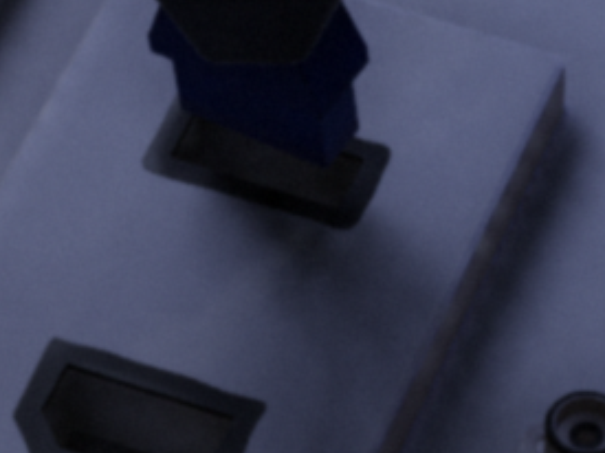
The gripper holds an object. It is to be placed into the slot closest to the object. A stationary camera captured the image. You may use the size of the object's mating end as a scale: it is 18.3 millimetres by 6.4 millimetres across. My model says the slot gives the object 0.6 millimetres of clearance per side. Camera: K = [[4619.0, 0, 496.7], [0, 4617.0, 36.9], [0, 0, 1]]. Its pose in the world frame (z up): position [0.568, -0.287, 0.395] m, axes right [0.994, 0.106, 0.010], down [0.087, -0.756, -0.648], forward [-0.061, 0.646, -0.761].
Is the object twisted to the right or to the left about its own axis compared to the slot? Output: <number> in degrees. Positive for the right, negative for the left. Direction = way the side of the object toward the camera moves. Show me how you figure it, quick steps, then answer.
Across its leading end, its midline runs from [197, 88] to [343, 148]
Matched to the slot, that would run from [189, 99] to [350, 138]
So it's rolled about 10° to the left
So: -10

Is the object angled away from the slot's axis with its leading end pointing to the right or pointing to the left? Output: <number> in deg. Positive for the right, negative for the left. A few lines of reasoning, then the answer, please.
Leading end at [269, 118]
10 mm back along its center line: [259, 53]
If it were straight, that would be at [267, 56]
The difference has a component of 7.9 px to the left
At about 9.74 px/mm, that's 7.9 / 9.74 = 0.8 mm
Its tail end leans asin(0.8 / 10) = 5° that way, so its leading end points to the right
So: 5

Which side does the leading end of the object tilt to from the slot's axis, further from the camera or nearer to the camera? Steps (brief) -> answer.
Leading end at [269, 118]
10 mm back along its center line: [259, 53]
If it were straight, that would be at [267, 56]
The difference has a component of 3.8 px further from the camera
At about 7.43 px/mm, that's 3.8 / 7.43 = 0.5 mm
Its tail end leans asin(0.5 / 10) = 3° that way, so its leading end points nearer to the camera
So: Nearer

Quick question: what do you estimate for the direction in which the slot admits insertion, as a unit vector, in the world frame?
[0.00, 0.00, -1.00]

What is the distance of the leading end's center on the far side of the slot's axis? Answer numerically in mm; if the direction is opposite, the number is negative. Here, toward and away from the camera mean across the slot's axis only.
-0.5

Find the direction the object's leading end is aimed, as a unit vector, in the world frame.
[0.09, -0.04, -1.00]

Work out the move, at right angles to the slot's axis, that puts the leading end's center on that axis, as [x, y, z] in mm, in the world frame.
[-0.5, 0.5, 0.0]

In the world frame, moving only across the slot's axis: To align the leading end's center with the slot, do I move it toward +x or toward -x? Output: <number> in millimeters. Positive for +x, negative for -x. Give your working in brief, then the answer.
Move to the right ≈ -0.4 mm, along [0.99, 0.17, 0.00]
Move further from the camera ≈ 0.5 mm, along [-0.17, 0.99, 0.00]
x: -0.4 × 0.99 + 0.5 × -0.17 = -0.5 mm
So: -0.5
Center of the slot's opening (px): [267, 157]
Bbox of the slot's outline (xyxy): [168, 105, 365, 210]
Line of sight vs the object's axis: 43°
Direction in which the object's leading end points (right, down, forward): [0.07, 0.68, 0.73]
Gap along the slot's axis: 7.1 mm
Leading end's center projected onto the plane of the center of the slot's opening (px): [271, 161]
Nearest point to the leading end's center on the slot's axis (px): [265, 114]
